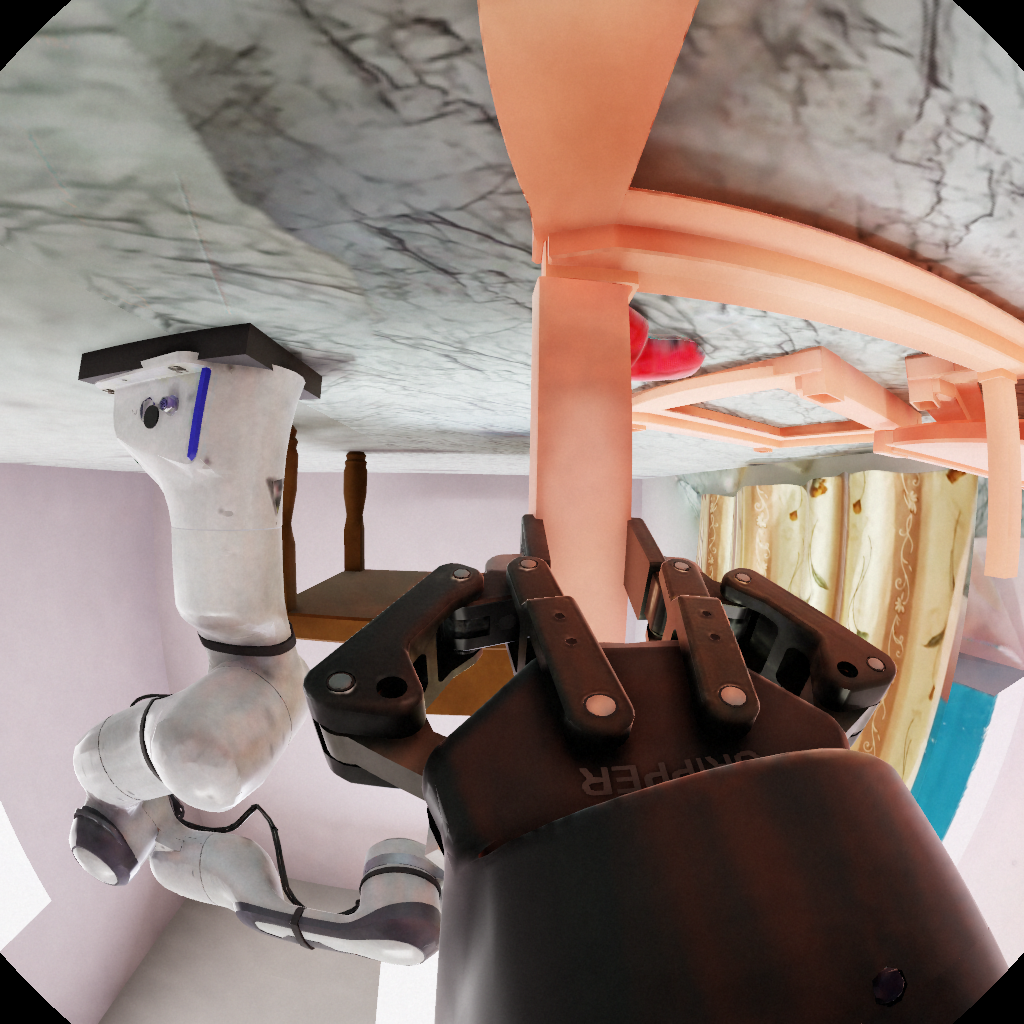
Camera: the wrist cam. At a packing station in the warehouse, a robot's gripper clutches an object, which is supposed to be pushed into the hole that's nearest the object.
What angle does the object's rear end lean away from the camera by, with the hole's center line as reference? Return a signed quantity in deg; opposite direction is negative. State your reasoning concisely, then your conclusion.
If it were straight, the object would be seen about 64° from end-on
It's seen about 63° from end-on
Its rear end leans 64 - 63 = 1° closer to the camera, so its leading end points farther from the camera
Final answer: -1

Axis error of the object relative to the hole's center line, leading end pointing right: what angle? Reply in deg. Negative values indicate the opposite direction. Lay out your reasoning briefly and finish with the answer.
Leading end at [579, 290]
50 mm back along its center line: [580, 409]
If it were straight, that would be at [580, 409]
The difference has a component of 0.2 px right
At about 2.62 px/mm, that's 0.2 / 2.62 = 0.1 mm
Its rear end leans asin(0.1 / 50) = 0° that way
Final answer: 0

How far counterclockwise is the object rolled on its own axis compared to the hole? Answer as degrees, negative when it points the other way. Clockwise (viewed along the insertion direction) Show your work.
Across its leading end, its midline runs from [534, 287] to [621, 296]
Matched to the hole, that would run from [534, 288] to [622, 294]
So it's rolled about 5° clockwise
Final answer: -5

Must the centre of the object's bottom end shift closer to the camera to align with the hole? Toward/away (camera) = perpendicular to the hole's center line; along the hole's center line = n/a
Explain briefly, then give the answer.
Leading end at [579, 290], hole at [588, 291]
Gap along the axis ≈ 6.7 mm
Pushed straight in, it lands at [578, 276]
Its miss has a component of 14.6 px closer to the camera
Scale that way ≈ 1.03 px/mm
Offset = 14.6 / 1.03 = 14.2 mm
Final answer: no

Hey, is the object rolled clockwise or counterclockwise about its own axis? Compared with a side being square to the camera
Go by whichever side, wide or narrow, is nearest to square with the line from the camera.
clockwise

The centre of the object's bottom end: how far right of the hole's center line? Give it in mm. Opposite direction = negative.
-4.1

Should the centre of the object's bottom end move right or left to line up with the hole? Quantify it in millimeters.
4.1 mm right

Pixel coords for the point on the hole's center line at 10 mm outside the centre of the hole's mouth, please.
[589, 311]

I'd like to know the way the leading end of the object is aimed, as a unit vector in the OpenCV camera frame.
[0.02, -1.00, -0.01]

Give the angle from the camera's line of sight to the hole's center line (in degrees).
64
